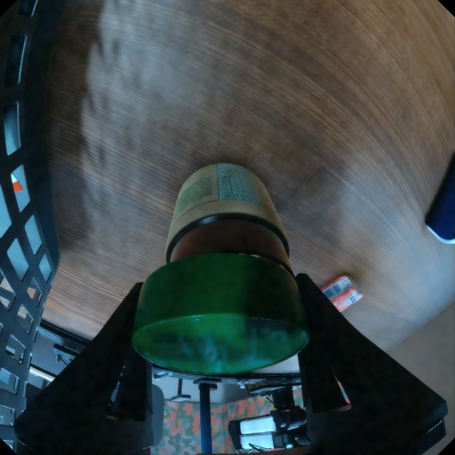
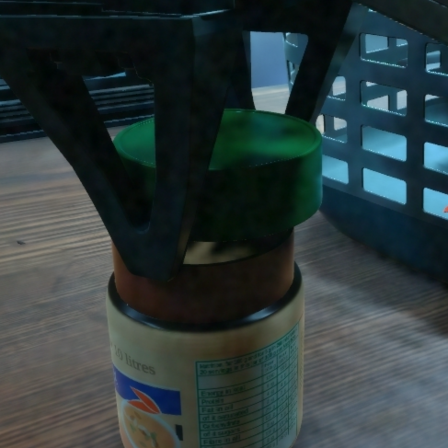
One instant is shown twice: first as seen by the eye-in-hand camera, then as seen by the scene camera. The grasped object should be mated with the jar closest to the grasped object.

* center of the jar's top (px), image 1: (231, 297)
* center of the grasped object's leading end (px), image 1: (219, 308)
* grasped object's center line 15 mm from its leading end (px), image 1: (221, 341)
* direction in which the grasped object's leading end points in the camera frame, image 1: [-0.06, -0.61, 0.79]
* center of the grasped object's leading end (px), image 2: (220, 196)
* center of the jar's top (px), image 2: (203, 221)
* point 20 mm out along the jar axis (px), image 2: (201, 163)
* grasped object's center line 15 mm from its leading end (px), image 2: (219, 153)
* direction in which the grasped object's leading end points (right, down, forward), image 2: [0.01, 0.93, 0.36]
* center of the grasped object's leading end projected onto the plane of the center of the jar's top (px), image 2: (221, 217)
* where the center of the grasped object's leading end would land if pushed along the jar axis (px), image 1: (218, 294)

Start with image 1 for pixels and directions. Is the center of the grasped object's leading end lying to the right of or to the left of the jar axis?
left

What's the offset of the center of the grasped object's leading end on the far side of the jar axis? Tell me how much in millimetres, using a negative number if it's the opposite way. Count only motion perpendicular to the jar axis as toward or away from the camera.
-3.4

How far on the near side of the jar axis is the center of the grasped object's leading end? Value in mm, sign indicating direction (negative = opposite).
3.4

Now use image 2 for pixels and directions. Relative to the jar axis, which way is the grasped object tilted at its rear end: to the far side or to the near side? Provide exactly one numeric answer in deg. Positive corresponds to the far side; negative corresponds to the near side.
0.7

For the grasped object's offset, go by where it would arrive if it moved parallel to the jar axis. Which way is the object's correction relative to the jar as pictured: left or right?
Left

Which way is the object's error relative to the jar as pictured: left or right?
Right
